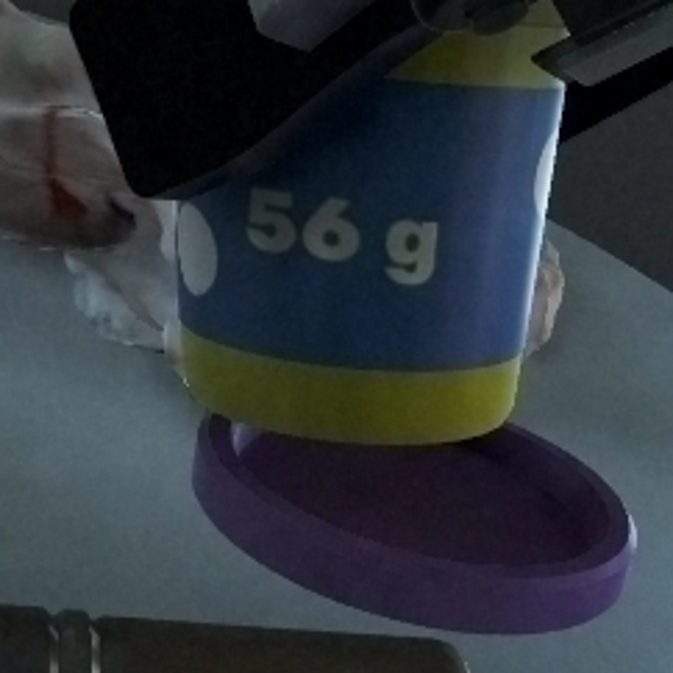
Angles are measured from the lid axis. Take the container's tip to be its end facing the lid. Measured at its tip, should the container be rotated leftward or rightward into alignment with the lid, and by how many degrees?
Leftward, 9°

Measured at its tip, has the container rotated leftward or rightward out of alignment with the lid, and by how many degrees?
Rightward, 9°

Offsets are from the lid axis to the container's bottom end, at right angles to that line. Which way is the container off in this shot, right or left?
It's off to the left.

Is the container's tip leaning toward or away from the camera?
It's leaning toward the camera.

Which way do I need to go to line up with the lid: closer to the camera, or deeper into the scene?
Closer to the camera.

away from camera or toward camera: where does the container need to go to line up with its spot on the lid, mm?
toward camera, 3.4 mm

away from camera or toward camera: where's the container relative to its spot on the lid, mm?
away from camera, 3.4 mm
